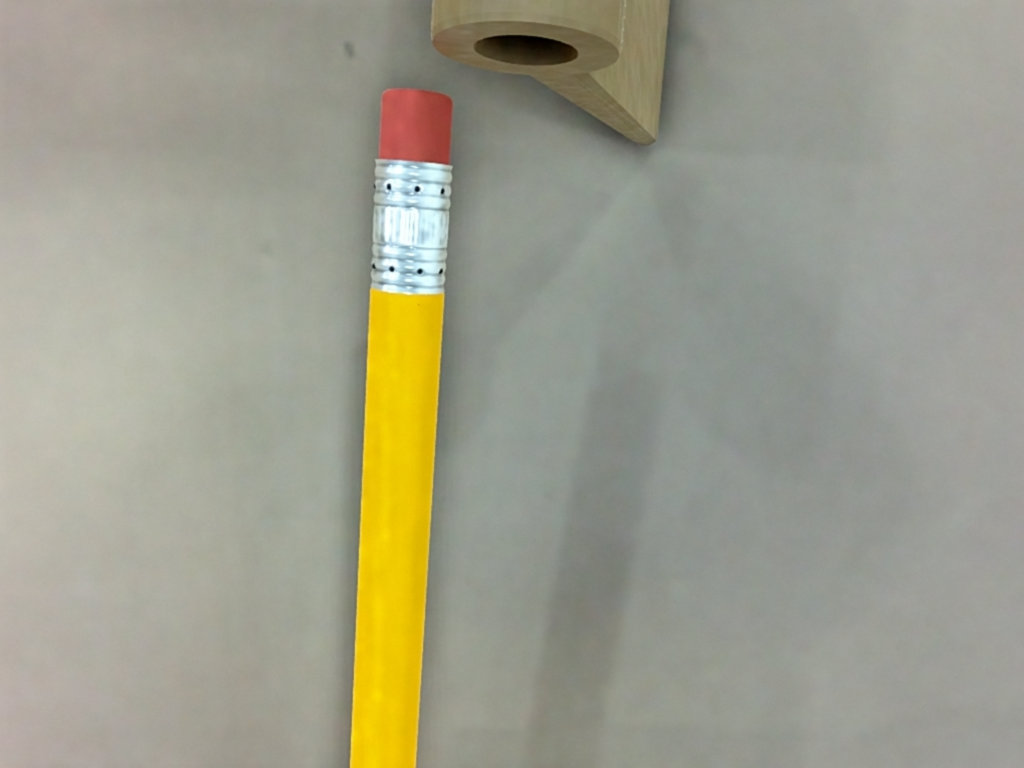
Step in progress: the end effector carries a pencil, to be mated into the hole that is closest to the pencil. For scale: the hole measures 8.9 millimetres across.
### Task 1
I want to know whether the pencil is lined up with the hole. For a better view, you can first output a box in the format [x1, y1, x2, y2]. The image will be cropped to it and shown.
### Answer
[150, 0, 640, 490]
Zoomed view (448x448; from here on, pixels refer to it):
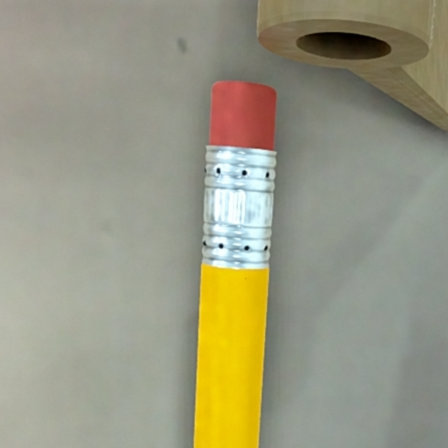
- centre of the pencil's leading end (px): x=244, y=85
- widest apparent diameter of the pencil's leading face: 66 px
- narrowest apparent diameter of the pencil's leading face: 8 px
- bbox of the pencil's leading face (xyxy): [212, 79, 277, 90]
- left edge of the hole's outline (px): x=295, y=42
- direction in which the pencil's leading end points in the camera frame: [0.08, -0.97, -0.21]
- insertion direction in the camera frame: [0.07, -0.99, -0.13]
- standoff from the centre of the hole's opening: 2.5 mm
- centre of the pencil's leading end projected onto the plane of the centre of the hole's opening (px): x=246, y=60
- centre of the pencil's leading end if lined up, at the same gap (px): x=341, y=74
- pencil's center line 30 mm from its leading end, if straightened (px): x=229, y=374
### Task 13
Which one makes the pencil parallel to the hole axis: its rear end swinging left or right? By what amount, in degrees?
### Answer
right, 0.1°
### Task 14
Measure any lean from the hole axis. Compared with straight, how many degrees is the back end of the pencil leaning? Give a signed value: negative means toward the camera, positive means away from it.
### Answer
+5.2°
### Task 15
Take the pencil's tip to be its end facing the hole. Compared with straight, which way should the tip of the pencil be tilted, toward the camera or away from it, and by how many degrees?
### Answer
Away from the camera, 5.2°
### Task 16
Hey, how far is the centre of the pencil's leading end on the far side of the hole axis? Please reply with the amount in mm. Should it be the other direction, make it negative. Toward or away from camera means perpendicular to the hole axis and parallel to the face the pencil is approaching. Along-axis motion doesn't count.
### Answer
8.0
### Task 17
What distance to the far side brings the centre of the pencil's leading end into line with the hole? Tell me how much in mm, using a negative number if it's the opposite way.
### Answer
-8.0
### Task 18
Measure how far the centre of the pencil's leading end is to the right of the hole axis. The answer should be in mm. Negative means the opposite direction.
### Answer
-9.3
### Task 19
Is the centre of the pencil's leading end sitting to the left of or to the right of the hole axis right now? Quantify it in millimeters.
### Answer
left, 9.3 mm
